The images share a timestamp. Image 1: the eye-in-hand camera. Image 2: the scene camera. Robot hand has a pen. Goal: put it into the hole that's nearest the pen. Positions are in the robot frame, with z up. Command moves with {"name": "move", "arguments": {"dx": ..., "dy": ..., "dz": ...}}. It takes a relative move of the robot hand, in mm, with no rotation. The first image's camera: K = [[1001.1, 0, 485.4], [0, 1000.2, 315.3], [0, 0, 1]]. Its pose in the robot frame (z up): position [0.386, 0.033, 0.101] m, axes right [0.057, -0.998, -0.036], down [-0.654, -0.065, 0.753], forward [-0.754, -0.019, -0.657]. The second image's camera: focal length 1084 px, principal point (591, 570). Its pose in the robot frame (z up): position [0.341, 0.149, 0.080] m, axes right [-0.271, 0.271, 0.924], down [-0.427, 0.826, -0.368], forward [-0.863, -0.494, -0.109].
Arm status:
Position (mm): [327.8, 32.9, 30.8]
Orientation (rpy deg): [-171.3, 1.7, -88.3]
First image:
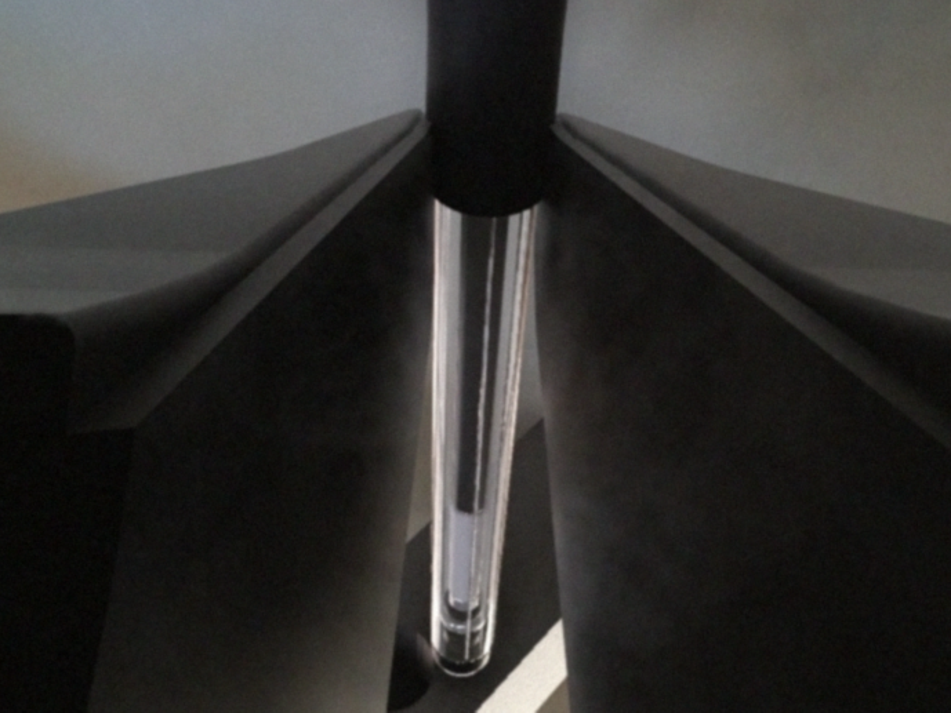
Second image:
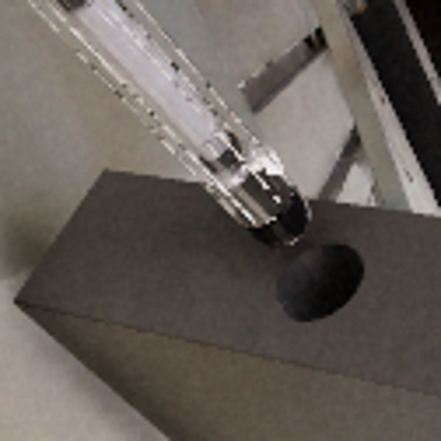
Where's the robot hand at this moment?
[327.8, 32.9, 30.8]

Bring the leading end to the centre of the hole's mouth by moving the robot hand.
{"name": "move", "arguments": {"dx": -1.8, "dy": 9.9, "dz": 2.0}}
